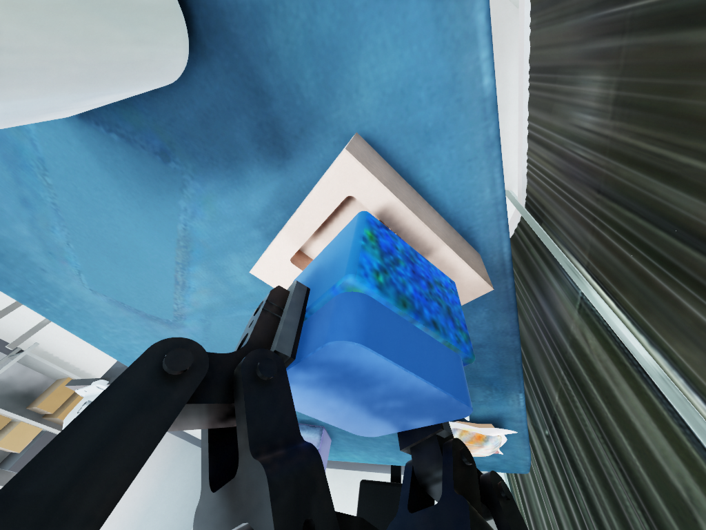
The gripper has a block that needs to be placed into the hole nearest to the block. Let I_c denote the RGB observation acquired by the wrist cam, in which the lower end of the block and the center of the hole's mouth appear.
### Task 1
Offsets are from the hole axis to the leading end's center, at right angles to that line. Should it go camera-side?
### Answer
No.

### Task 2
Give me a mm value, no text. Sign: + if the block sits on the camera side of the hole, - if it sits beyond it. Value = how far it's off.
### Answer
6.2

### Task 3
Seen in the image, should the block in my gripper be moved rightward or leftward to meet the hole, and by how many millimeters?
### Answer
Leftward, 10.1 mm

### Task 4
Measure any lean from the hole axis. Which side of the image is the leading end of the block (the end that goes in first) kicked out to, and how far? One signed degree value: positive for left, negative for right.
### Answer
2°

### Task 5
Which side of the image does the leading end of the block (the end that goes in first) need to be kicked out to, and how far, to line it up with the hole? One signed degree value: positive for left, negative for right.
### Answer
-2°
